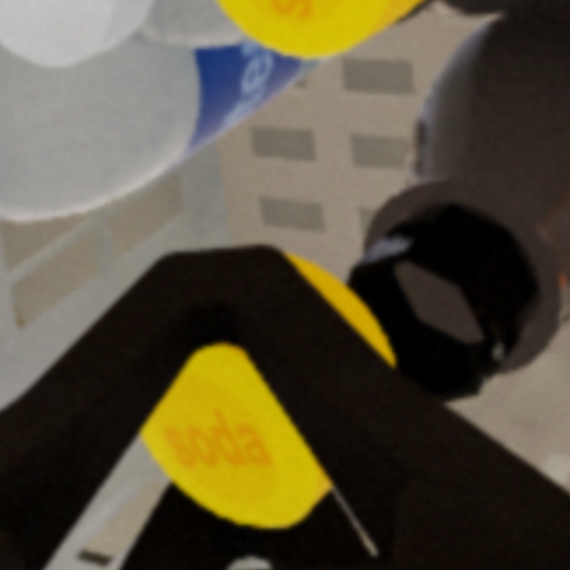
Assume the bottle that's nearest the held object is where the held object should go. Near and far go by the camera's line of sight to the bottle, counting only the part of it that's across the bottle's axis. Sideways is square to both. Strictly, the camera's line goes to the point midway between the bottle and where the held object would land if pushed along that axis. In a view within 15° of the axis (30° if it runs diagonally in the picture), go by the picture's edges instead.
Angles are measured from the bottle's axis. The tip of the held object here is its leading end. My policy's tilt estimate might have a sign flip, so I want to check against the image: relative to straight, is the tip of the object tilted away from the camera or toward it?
The tip is tilted toward the camera.

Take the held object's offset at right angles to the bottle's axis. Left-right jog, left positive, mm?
-9.0 mm

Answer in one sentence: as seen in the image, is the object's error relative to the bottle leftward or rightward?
Its error is leftward.

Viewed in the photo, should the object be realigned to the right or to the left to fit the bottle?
Right
